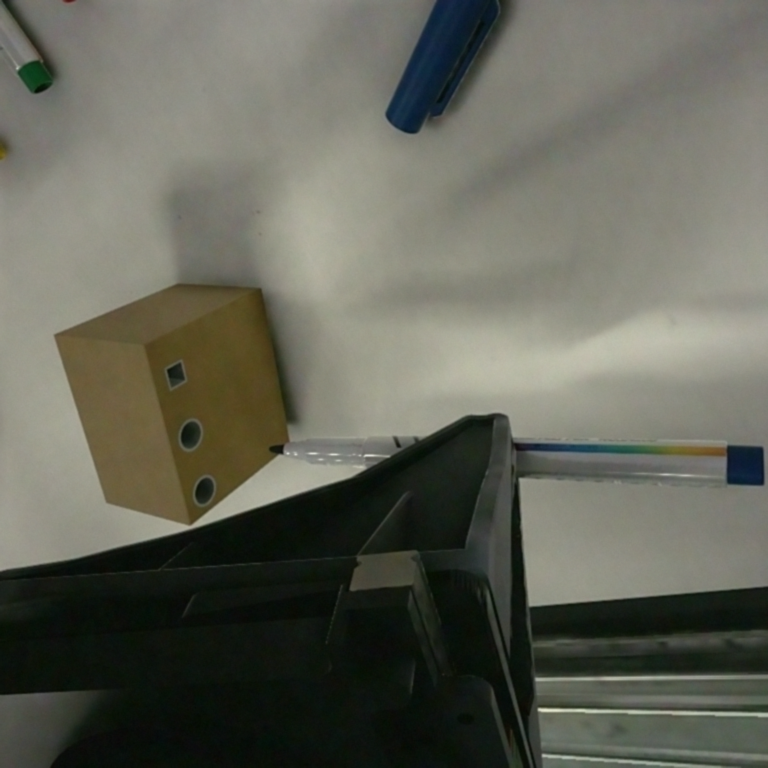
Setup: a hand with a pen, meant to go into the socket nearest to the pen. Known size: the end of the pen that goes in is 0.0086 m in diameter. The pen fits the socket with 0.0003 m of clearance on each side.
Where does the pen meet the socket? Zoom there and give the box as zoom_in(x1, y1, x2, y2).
zoom_in(170, 340, 390, 560)
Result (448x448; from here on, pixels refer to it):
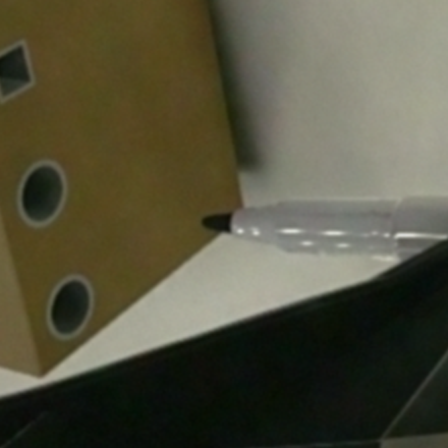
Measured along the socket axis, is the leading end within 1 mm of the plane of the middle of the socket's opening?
No
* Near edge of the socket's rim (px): (22, 189)
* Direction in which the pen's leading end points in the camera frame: [-0.88, 0.02, 0.47]
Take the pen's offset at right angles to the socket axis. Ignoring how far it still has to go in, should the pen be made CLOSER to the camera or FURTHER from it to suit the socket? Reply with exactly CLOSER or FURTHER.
CLOSER
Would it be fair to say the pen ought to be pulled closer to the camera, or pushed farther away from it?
pulled
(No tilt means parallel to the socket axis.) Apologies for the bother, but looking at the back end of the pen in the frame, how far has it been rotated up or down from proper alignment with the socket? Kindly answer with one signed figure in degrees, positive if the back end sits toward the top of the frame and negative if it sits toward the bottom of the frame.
+7°
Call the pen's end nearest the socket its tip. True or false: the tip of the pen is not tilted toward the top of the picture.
True
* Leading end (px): (201, 222)
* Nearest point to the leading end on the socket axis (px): (193, 222)
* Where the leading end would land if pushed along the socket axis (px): (51, 193)
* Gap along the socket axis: 30.8 mm
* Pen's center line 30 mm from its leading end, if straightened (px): (368, 254)
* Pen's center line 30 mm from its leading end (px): (371, 228)
